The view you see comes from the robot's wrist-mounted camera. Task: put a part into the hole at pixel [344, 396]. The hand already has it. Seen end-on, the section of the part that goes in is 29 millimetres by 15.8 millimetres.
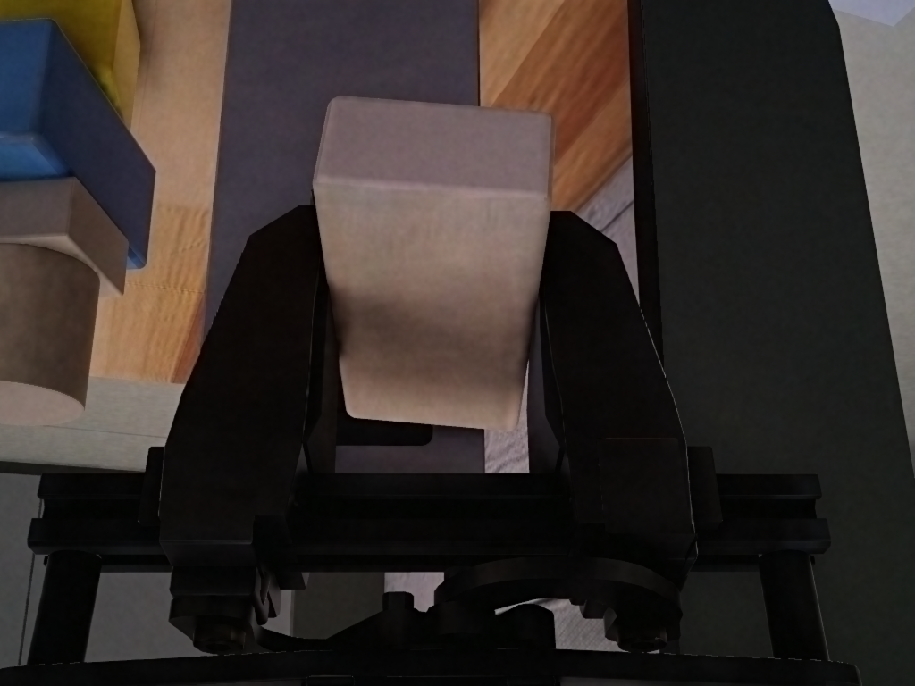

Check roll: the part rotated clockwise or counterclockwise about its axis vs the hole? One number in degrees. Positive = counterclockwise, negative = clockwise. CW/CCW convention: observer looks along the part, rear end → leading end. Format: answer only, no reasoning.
-5
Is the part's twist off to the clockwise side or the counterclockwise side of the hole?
clockwise
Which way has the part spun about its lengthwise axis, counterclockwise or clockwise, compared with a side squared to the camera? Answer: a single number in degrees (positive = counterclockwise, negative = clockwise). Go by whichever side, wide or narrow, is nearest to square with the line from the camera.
-5
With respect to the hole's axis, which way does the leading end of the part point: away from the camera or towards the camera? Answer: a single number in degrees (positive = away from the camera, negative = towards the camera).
-10
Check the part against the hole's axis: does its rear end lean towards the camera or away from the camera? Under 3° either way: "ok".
away
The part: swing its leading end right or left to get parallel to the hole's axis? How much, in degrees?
1° right
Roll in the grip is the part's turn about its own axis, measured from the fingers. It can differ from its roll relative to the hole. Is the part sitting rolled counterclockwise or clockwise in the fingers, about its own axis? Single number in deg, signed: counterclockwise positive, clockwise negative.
-5
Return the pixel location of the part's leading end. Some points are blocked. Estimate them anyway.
(435, 387)
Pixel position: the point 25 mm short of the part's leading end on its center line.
(436, 307)
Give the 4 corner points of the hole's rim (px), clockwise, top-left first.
(258, 348), (433, 349), (432, 445), (251, 445)
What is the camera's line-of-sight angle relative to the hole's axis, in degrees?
19
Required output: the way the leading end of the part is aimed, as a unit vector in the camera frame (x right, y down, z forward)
[-0.02, 0.52, 0.85]
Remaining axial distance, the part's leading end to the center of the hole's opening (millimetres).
2.2 mm
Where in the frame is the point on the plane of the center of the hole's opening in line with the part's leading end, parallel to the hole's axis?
(435, 391)
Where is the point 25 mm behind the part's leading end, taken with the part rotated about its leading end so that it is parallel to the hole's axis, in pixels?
(436, 333)
